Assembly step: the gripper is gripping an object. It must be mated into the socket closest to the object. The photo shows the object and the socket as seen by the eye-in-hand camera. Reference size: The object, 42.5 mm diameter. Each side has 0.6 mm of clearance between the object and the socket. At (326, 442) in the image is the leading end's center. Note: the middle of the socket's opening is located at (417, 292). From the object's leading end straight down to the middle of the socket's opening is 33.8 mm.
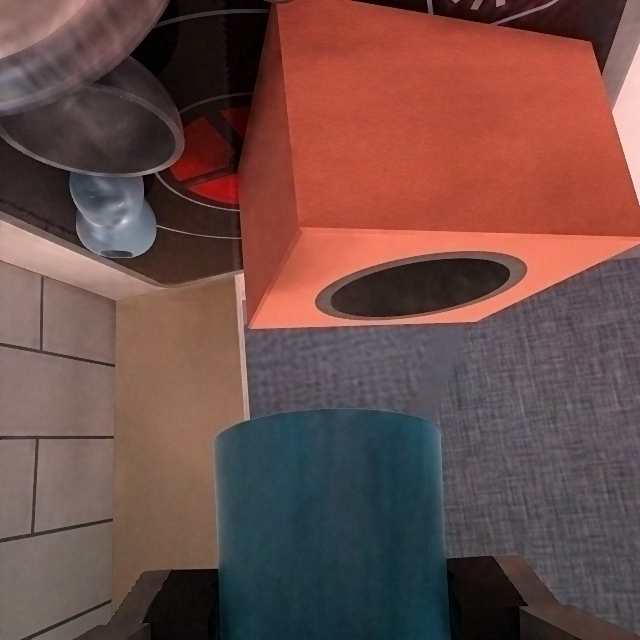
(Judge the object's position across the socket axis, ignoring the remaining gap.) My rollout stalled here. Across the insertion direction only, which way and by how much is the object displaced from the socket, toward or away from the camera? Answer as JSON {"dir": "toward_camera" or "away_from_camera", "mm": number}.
{"dir": "toward_camera", "mm": 23.1}
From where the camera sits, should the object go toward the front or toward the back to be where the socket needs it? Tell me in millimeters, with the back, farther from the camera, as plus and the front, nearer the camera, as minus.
+23.1 mm
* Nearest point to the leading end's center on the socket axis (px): (439, 430)
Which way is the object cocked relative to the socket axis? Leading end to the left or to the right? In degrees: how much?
1.7° right
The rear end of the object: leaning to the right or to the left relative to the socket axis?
Left
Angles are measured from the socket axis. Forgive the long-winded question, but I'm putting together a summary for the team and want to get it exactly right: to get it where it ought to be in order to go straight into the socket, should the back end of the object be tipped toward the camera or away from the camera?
Away
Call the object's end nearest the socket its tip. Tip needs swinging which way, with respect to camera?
Toward the camera.
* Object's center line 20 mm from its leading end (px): (331, 558)
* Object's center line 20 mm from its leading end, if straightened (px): (338, 555)
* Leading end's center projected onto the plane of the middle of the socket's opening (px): (309, 275)
